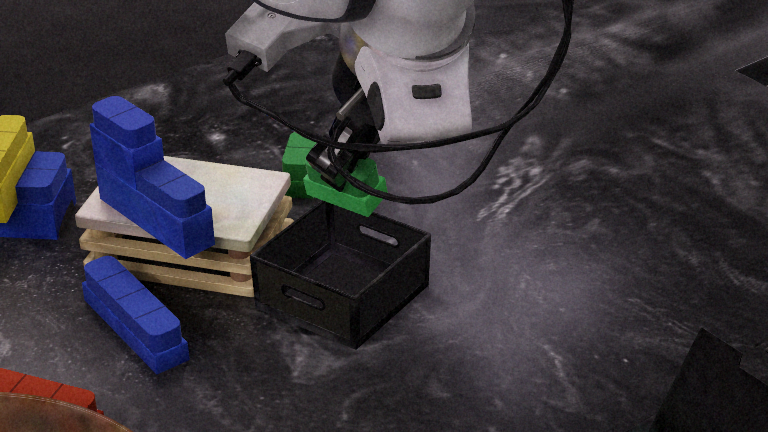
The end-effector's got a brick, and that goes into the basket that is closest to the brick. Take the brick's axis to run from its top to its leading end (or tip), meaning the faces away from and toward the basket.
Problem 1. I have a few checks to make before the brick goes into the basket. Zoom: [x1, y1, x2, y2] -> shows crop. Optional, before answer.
[130, 10, 490, 370]
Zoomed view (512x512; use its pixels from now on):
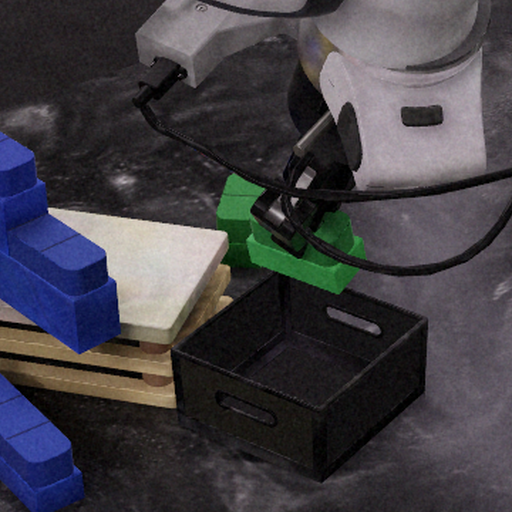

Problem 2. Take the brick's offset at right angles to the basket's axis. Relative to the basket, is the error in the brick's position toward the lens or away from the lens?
Away from the lens

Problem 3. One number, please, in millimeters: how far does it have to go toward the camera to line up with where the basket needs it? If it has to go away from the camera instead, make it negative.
+20.5 mm

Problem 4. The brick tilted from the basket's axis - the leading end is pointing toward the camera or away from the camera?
Away

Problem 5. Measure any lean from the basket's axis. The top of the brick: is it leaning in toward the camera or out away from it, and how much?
In toward the camera, 12 degrees

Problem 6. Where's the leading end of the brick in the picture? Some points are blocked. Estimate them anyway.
(308, 261)

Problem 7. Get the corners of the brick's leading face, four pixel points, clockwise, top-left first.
(279, 228), (367, 260), (339, 295), (250, 262)

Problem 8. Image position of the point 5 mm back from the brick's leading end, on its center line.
(307, 255)

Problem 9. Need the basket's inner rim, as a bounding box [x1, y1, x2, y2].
[175, 265, 423, 407]

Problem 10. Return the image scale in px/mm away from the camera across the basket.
1.0

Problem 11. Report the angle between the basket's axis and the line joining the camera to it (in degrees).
55°

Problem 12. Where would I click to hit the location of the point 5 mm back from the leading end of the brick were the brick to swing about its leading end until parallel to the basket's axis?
(308, 254)

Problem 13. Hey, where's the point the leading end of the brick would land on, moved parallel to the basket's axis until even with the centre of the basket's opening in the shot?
(310, 313)
